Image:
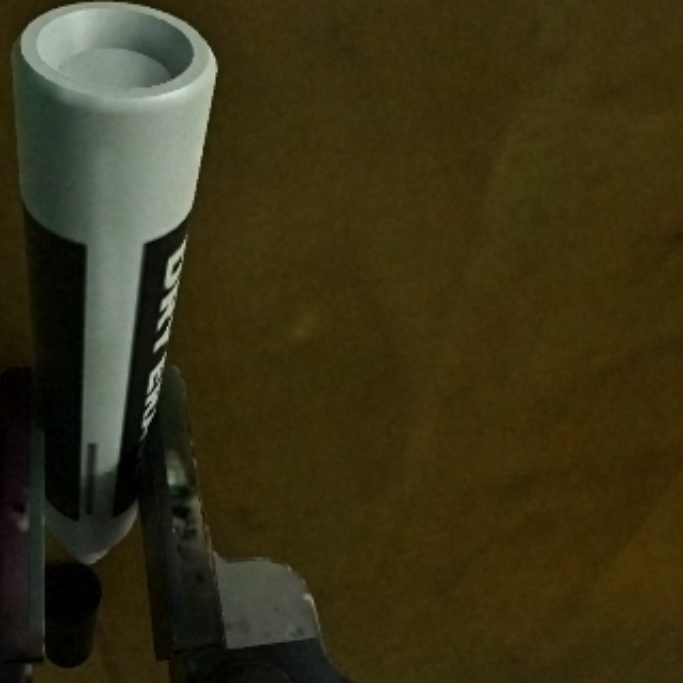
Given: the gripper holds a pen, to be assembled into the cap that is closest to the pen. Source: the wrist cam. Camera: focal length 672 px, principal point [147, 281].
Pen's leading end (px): [87, 552]
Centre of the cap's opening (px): [70, 592]
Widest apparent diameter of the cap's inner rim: 53 px
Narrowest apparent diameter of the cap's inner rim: 50 px
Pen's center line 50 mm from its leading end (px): [94, 428]
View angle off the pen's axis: 20°
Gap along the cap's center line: 21.3 mm
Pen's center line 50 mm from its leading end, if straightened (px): [96, 390]
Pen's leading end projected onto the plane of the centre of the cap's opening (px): [85, 600]
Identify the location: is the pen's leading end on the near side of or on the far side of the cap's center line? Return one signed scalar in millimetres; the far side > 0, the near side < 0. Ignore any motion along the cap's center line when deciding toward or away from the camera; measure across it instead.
-1.8
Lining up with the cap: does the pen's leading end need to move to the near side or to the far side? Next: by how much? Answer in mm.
Far side, 1.8 mm
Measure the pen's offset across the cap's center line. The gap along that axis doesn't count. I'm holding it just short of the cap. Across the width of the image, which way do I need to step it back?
To the left.
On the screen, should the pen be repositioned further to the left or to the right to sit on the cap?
It should be repositioned further to the left.
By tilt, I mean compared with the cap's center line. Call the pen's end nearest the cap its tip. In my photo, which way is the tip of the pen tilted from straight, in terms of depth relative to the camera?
Away from the camera
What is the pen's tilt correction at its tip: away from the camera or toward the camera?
The tip needs 8° toward the camera.
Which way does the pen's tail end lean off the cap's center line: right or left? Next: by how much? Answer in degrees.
0°
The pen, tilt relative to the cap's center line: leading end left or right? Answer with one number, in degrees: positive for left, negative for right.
0
